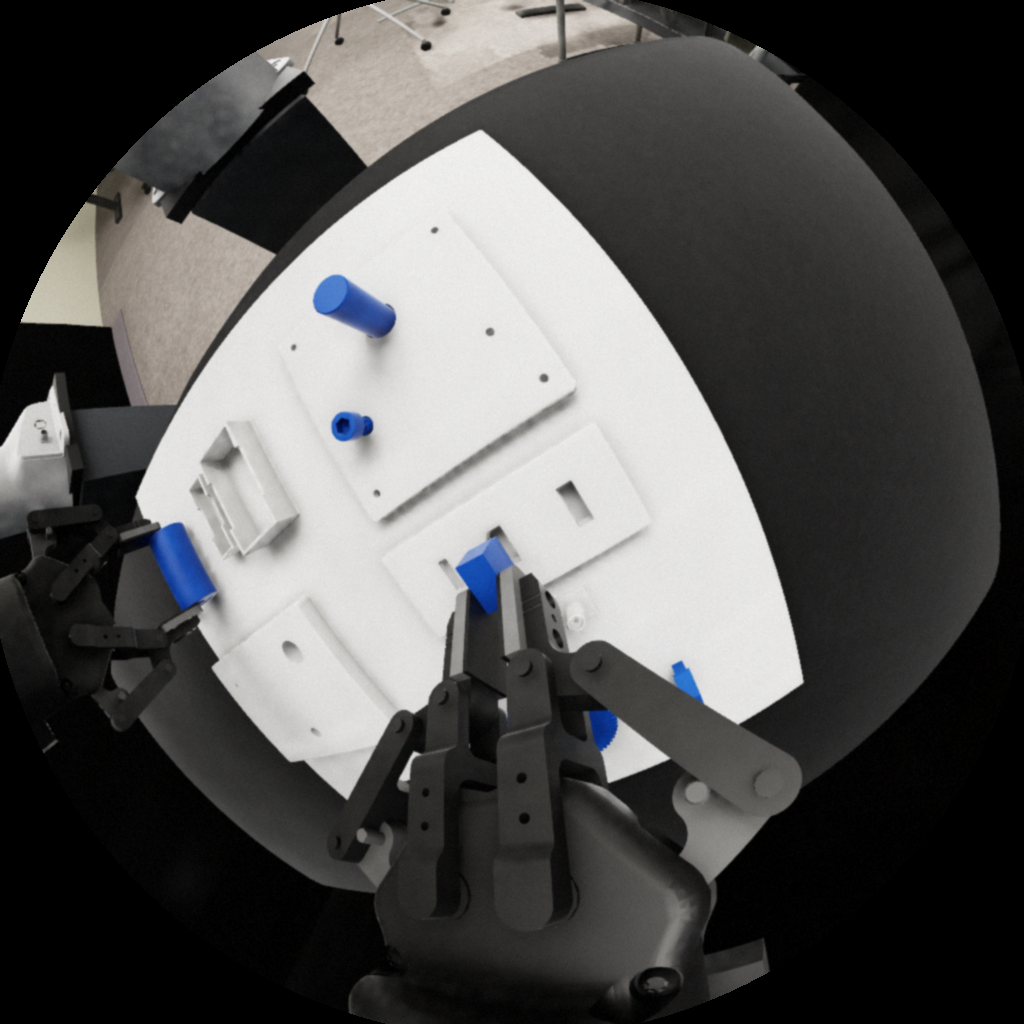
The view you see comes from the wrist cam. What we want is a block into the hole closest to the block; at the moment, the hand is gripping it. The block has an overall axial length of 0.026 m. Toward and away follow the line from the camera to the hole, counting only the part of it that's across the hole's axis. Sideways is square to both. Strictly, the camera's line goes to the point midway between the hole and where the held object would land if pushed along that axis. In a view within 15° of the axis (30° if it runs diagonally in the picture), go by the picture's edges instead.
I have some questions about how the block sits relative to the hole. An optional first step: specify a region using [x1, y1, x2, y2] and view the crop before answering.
[450, 490, 550, 590]
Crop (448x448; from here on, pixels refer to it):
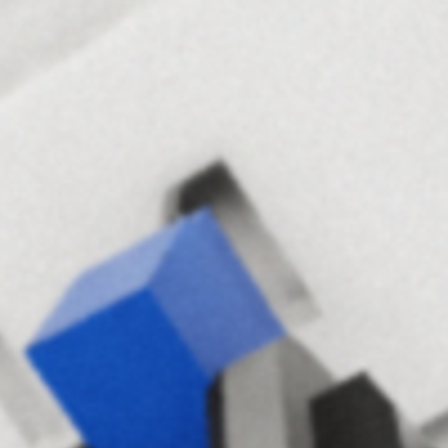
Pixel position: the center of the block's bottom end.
(218, 299)
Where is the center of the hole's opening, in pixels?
(231, 263)
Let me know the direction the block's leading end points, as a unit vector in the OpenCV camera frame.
[0.15, -0.27, 0.95]
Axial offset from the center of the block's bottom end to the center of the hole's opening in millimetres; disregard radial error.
8.7 mm
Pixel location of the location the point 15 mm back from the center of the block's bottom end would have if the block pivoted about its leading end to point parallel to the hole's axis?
(191, 358)
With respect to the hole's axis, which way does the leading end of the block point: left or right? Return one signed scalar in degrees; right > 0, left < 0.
0
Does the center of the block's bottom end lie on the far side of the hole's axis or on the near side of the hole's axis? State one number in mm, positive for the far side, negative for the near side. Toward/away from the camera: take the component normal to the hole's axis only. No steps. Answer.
0.6
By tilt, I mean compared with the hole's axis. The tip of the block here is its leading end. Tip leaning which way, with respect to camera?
Toward the camera.
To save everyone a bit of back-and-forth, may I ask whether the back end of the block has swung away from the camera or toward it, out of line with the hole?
Away
